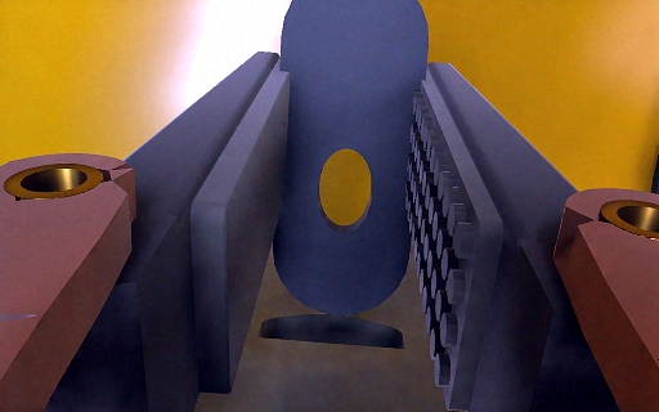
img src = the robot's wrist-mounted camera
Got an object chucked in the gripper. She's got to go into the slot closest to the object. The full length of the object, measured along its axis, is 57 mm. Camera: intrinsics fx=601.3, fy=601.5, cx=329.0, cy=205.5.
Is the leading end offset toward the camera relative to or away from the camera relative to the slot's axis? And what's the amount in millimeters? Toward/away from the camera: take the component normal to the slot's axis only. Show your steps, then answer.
Leading end at x=336, y=309, slot at x=331, y=328
Gap along the axis ≈ 9.1 mm
Pushed straight in, it lands at x=333, y=354
Its miss has a component of 26.1 px toward the camera
Scale that way ≈ 2.79 px/mm
Offset = 26.1 / 2.79 = 9.4 mm
=> 9.4 mm toward
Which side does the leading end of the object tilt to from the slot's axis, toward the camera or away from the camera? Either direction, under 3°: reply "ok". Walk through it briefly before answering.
Leading end at x=336, y=309
30 mm back along its center line: x=348, y=138
If it were straight, that would be at x=349, y=142
The difference has a component of 5.3 px away from the camera
At about 1.26 px/mm, that's 5.3 / 1.26 = 4.2 mm
Its rear end leans asin(4.2 / 30) = 8° that way, so its leading end points toward the camera
=> Toward
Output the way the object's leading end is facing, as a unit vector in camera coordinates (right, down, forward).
[-0.06, 0.98, 0.18]
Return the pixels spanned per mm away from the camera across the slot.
2.6
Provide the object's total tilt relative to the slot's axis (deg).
8
